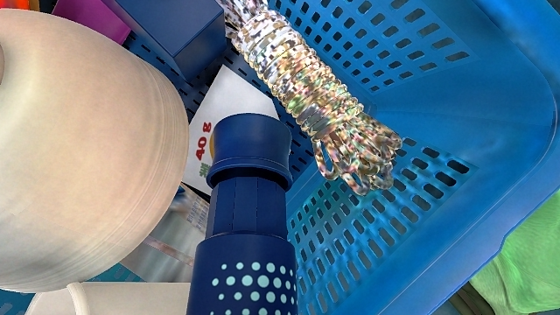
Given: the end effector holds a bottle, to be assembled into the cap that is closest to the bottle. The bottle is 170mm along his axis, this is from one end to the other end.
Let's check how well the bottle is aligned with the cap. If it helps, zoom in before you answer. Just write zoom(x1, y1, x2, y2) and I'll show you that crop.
zoom(150, 85, 380, 315)
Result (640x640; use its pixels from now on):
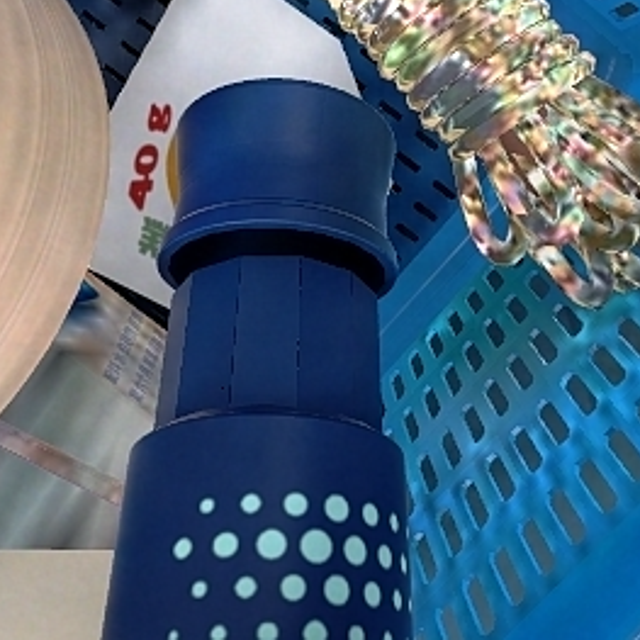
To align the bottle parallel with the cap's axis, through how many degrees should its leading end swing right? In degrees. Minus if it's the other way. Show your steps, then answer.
Leading end at [276, 307]
50 mm back along its center line: [263, 576]
If it were straight, that would be at [259, 581]
The difference has a component of 3.8 px right
At about 5.96 px/mm, that's 3.8 / 5.96 = 0.6 mm
Its back end leans asin(0.6 / 50) = 1° that way, so its leading end points left
Answer: +1
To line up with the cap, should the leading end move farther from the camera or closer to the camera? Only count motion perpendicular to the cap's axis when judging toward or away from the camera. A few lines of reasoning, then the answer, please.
Leading end at [276, 307], cap at [278, 276]
Gap along the axis ≈ 4.7 mm
Pushed straight in, it lands at [278, 286]
Its miss has a component of 10.0 px farther from the camera
Scale that way ≈ 1.92 px/mm
Offset = 10.0 / 1.92 = 5.2 mm
Answer: closer
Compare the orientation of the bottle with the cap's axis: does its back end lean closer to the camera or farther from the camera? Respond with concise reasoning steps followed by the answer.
If it were straight, the bottle would be seen about 69° from end-on
It's seen about 62° from end-on
Its back end leans 69 - 62 = 7° closer to the camera, so its leading end points farther from the camera
Answer: closer
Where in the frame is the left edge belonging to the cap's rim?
[168, 270]
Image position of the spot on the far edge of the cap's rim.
[275, 314]
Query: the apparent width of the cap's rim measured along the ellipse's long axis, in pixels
217 px
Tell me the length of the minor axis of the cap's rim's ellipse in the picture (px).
86 px
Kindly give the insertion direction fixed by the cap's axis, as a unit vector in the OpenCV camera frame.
[0.01, -0.88, 0.48]
